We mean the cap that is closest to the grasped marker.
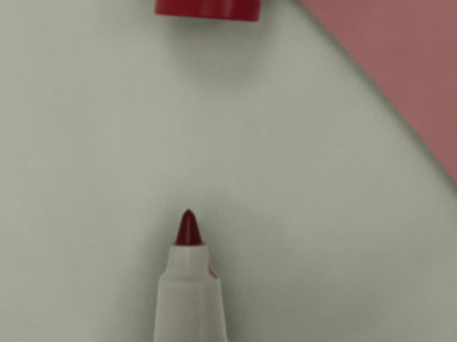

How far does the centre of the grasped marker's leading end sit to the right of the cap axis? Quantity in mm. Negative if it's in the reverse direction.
-0.5
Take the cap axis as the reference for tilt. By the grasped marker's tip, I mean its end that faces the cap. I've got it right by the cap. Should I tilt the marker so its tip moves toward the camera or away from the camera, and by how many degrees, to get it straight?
Tip toward the camera, 15°
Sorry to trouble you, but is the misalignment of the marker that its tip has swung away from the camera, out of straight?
Yes
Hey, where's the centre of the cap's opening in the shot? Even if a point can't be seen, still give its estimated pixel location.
[206, 18]
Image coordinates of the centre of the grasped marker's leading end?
[188, 208]
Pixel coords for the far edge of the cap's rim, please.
[206, 18]
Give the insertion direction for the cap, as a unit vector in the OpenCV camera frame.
[0.08, -0.88, -0.46]
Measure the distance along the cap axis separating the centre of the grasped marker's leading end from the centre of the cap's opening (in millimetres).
32.2 mm
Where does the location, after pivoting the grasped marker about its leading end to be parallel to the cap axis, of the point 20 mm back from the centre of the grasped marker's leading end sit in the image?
[182, 309]
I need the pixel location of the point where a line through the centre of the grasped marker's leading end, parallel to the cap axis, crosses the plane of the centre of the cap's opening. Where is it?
[203, 18]
